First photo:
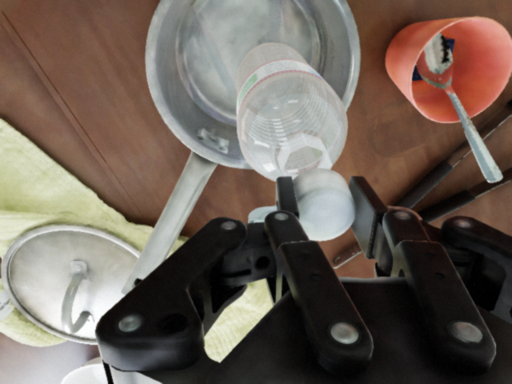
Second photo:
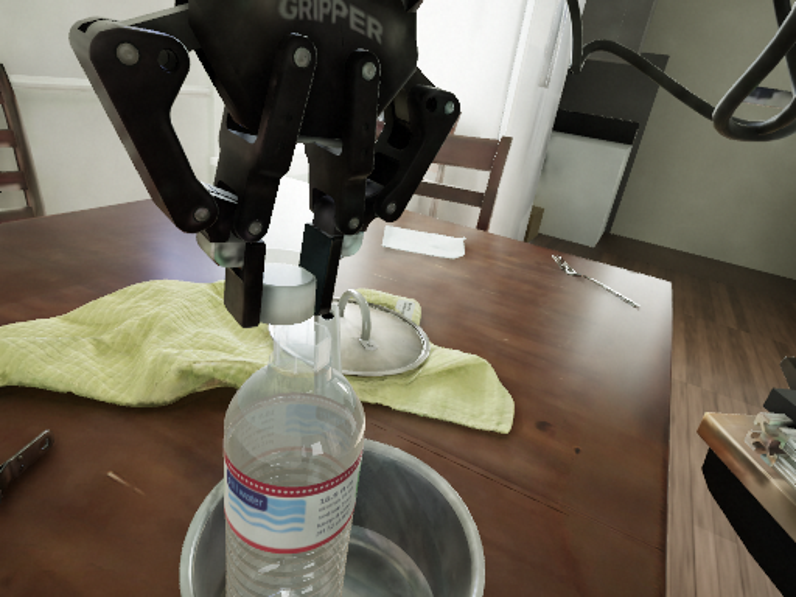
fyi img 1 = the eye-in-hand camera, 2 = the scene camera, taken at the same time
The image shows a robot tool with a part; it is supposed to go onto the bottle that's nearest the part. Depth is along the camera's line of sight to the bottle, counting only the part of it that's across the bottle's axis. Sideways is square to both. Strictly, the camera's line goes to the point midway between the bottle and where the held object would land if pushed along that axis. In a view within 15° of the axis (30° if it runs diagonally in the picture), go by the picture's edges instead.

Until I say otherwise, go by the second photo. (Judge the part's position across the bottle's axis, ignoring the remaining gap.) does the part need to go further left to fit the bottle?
no
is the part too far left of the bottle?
yes
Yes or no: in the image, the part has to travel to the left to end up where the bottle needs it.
No
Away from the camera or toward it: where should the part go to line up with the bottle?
Toward it
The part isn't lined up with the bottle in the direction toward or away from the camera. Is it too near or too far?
Too far
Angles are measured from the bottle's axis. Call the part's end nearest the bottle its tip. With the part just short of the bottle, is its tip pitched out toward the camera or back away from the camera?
Out toward the camera
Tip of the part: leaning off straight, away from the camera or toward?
Toward
